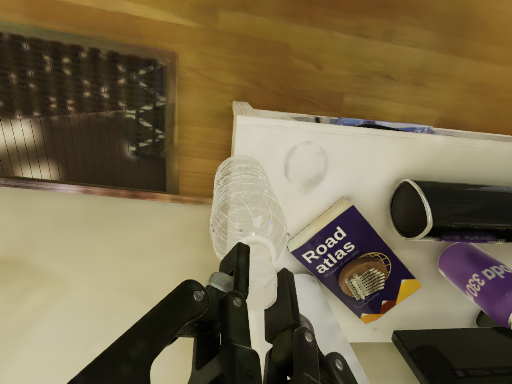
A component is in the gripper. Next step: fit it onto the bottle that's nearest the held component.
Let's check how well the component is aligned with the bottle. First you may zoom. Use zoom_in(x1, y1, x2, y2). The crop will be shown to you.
zoom_in(190, 220, 290, 320)
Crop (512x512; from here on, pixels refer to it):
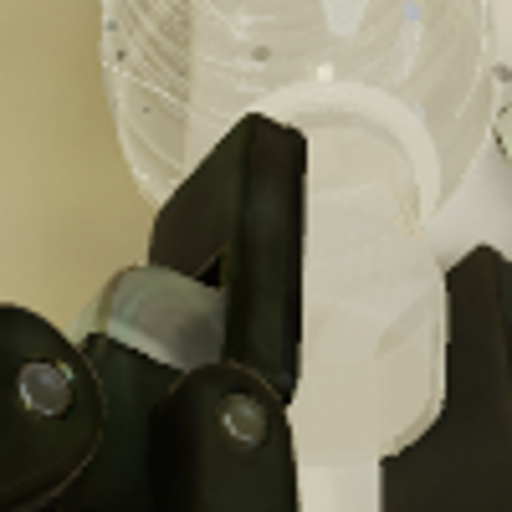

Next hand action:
Swing the component's back end 10.3° right and 10.6° to the near side, pivoting on its leading end. Shift the component 2.2 mm right and 5.6 mm to the far side. Then push it straight on.
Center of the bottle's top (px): [332, 243]
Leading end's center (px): [320, 292]
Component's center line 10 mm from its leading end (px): [314, 364]
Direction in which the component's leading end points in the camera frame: [0.06, -0.54, 0.84]
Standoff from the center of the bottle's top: 16.0 mm
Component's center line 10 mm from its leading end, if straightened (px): [328, 350]
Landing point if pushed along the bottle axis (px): [309, 210]
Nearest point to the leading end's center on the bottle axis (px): [345, 327]
